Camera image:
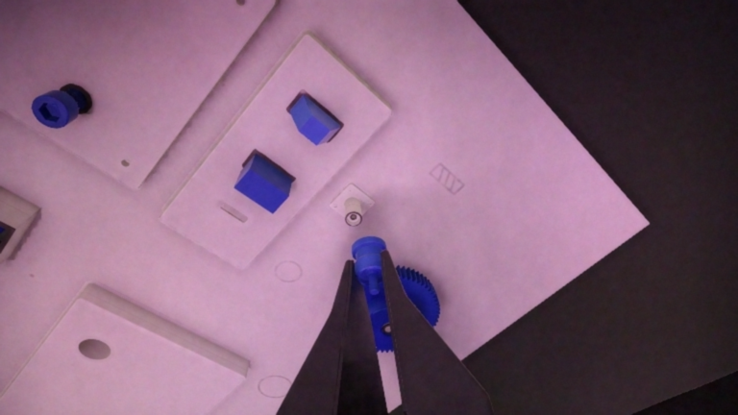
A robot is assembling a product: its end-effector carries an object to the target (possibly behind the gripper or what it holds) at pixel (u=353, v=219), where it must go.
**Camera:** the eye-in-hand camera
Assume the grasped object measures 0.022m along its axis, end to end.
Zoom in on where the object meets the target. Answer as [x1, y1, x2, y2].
[270, 140, 440, 310]
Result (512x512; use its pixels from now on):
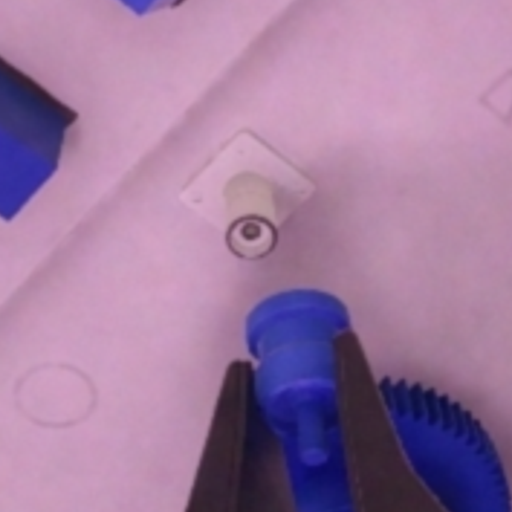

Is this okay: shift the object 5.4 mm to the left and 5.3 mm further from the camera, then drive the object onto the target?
Not yet. Swing the object's tail end 17° nearer to the camera, pivoting on its leading end. Then make that move, and slide it straight on.
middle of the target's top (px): [251, 238]
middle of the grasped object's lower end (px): [296, 320]
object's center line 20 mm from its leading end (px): [313, 442]
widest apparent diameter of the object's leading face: 105 px
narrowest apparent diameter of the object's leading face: 64 px
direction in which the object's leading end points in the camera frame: [-0.11, -0.73, 0.67]

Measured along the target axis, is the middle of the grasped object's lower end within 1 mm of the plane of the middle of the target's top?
no
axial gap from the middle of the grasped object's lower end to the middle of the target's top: 31.2 mm
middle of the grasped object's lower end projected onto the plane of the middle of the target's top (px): [281, 207]
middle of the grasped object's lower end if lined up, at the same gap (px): [262, 354]
